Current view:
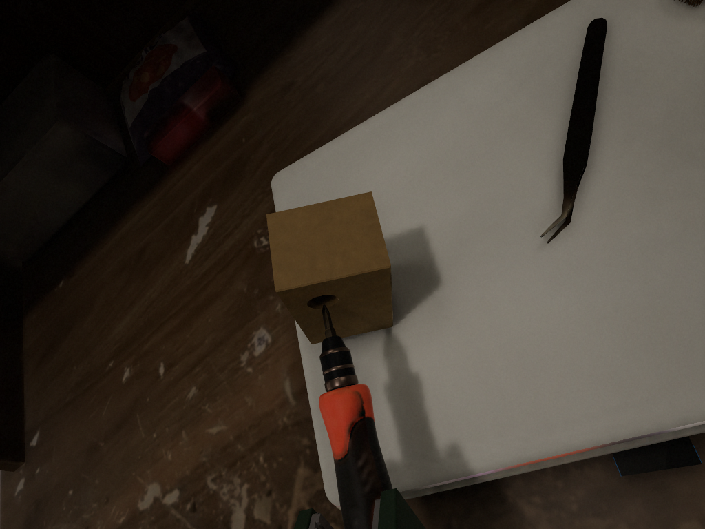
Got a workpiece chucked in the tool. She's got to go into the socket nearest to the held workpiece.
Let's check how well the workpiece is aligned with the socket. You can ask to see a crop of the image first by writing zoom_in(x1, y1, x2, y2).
zoom_in(230, 270, 400, 440)
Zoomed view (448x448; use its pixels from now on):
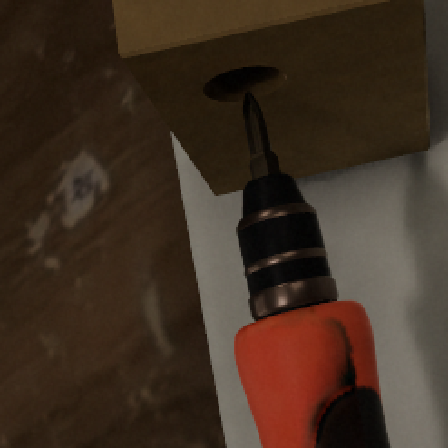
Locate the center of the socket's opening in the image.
[244, 84]
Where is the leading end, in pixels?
[248, 92]
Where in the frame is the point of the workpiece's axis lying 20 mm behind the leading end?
[279, 232]
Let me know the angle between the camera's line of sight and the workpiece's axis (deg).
72
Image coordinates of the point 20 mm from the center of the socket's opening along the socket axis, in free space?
[268, 221]
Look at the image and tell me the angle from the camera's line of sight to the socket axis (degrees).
67
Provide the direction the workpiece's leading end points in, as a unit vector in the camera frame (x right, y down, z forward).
[-0.23, -0.89, 0.38]
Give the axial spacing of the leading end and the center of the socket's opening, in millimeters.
1.4
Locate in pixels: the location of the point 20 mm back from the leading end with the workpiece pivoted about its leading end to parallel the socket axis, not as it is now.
[271, 231]
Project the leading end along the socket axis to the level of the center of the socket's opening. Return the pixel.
[246, 83]
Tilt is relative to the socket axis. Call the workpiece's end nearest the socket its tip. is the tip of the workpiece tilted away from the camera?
no
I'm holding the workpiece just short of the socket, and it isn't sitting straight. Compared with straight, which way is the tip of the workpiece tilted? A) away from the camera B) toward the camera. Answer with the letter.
B
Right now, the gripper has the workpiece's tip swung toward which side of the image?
Left
